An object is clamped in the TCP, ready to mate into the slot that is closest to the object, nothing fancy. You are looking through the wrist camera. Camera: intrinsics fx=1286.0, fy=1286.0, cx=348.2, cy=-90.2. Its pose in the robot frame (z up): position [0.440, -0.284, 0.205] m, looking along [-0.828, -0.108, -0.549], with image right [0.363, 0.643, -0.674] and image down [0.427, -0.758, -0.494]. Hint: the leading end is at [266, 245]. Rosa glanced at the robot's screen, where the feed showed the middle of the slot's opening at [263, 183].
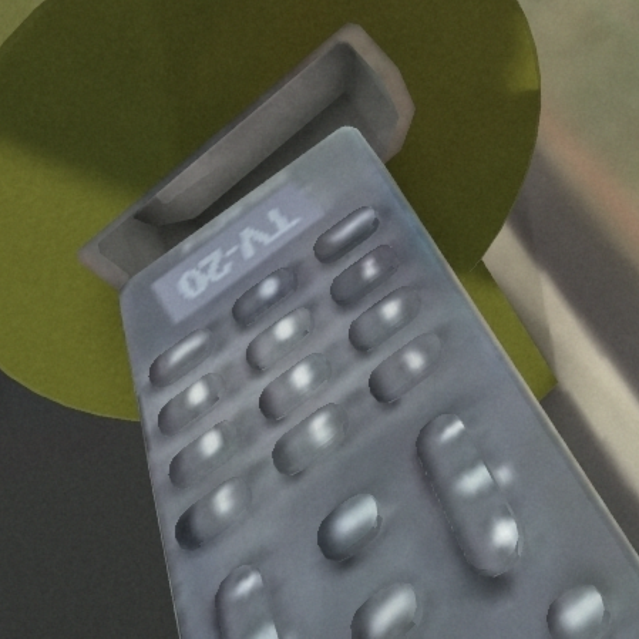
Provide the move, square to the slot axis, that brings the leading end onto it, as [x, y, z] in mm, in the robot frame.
[0.0, 6.7, 4.8]
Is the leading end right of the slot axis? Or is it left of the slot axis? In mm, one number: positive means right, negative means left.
-3.7
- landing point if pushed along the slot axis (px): [257, 226]
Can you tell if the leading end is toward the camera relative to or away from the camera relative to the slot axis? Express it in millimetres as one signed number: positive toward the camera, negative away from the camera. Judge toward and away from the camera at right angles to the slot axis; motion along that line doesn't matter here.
-7.4
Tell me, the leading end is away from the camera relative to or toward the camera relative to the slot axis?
away
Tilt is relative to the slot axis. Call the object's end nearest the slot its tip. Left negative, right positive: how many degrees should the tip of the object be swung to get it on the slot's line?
-2.1°
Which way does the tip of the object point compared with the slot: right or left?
Right
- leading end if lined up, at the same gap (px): [272, 201]
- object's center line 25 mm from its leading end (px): [307, 345]
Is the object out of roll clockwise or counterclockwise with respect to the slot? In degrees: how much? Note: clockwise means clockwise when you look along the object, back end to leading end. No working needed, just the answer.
5.7° clockwise
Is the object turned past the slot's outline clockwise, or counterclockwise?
clockwise
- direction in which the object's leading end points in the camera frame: [-0.27, -0.30, 0.91]
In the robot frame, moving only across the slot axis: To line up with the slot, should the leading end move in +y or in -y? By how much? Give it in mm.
6.7 mm +y
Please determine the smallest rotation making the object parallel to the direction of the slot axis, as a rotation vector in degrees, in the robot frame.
[0, 10, -3]
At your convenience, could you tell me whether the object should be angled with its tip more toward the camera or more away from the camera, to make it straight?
Toward
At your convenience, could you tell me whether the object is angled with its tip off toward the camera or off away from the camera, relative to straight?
Away
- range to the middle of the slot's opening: 20.0 cm
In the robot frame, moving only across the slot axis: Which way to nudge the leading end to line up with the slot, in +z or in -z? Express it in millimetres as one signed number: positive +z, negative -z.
4.8
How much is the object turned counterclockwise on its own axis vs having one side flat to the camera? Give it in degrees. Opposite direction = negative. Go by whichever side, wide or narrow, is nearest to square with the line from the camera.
14.6
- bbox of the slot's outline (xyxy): [98, 46, 398, 295]
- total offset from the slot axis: 8.2 mm
